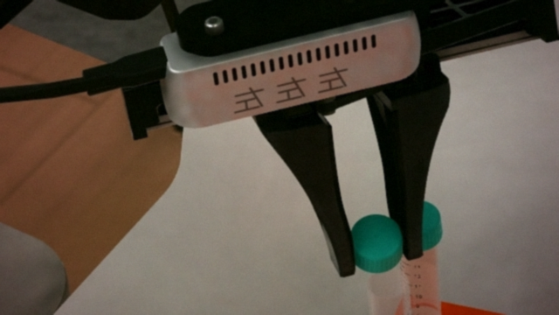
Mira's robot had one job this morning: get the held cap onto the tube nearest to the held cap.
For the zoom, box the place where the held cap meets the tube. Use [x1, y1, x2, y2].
[330, 185, 460, 315]
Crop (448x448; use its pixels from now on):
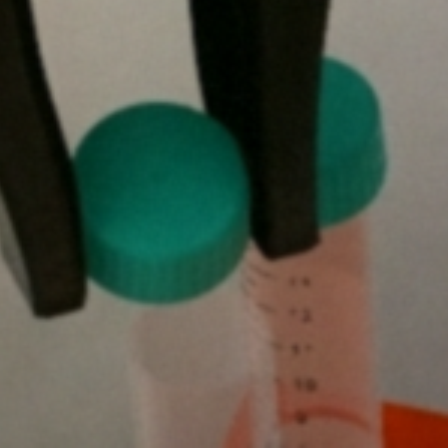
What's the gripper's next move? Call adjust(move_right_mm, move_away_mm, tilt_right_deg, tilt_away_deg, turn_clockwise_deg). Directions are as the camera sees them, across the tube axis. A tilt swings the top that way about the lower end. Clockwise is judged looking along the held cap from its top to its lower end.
adjust(3.5, 4.3, -4, 16, 0)
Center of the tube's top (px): (198, 339)
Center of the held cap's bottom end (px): (157, 221)
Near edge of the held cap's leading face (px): (162, 306)
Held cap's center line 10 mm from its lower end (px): (159, 180)
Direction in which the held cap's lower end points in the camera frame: [0.03, 0.51, 0.86]
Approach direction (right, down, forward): [0.10, 0.73, 0.68]
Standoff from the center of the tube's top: 25 mm
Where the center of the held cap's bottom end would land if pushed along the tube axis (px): (170, 369)
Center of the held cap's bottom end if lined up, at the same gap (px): (185, 191)
